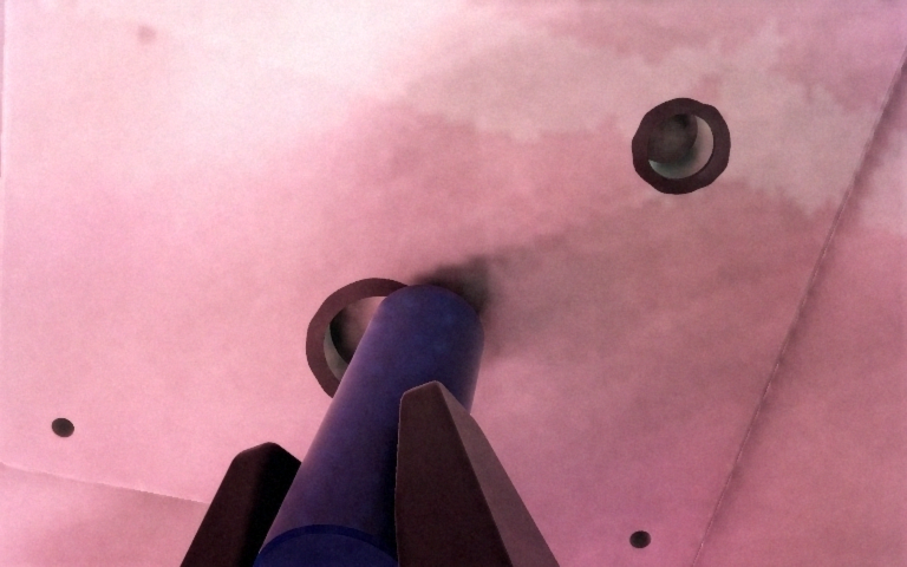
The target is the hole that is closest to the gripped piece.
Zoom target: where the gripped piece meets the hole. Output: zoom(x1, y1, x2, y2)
zoom(120, 37, 650, 567)
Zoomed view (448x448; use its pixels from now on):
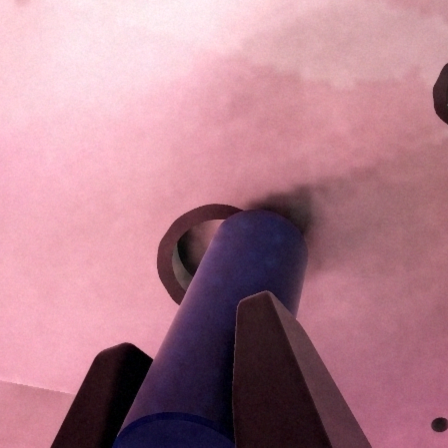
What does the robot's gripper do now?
Tilt the gripped piece's back end 7 deg to the right and 3 deg nearer to the camera, pivoting on its leading end. Move the gripped piece 6.0 mm to the left and 4.9 mm further from the camera. Then push it straight in.
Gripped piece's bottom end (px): [260, 252]
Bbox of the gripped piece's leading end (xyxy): [211, 208, 308, 294]
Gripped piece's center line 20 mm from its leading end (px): [236, 319]
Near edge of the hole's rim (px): [227, 219]
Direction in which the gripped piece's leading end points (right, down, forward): [0.14, -0.41, 0.90]
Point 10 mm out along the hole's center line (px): [216, 294]
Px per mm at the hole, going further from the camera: 5.2
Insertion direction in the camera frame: [0.01, -0.38, 0.92]
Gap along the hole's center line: 3.1 mm
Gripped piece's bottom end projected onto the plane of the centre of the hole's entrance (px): [260, 244]
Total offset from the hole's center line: 7.7 mm
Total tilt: 8 deg
